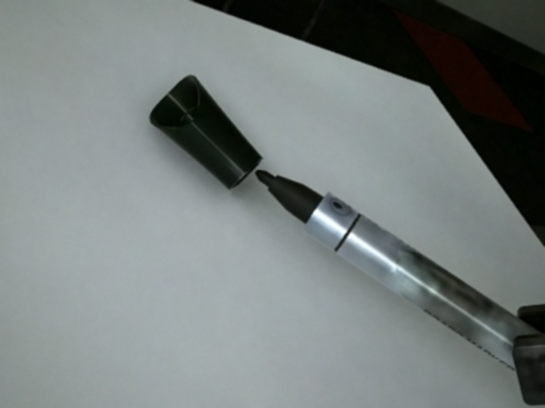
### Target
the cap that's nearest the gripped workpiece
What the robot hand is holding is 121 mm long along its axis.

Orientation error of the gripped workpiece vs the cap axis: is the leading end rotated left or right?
left
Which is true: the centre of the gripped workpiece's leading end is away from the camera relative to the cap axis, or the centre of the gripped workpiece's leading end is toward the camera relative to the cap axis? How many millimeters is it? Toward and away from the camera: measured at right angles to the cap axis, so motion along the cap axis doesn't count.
Hard to tell from this view: probably between 5.0 mm toward and 15.0 mm away. A closer look or another angle would help.
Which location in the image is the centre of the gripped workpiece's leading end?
(255, 171)
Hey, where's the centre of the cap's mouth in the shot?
(246, 174)
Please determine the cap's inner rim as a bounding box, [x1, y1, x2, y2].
[231, 160, 261, 188]
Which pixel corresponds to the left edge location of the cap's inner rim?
(231, 188)
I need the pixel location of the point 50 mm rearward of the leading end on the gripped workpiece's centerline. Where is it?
(382, 255)
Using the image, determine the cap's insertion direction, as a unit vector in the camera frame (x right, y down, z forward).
[-0.69, -0.72, 0.02]
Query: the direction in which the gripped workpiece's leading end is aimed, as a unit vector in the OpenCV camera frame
[-0.83, -0.56, 0.07]
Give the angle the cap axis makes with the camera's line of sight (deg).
86°
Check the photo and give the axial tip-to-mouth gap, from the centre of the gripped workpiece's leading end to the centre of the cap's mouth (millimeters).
1.2 mm
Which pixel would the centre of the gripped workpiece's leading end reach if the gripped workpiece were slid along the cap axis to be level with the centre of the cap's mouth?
(252, 168)
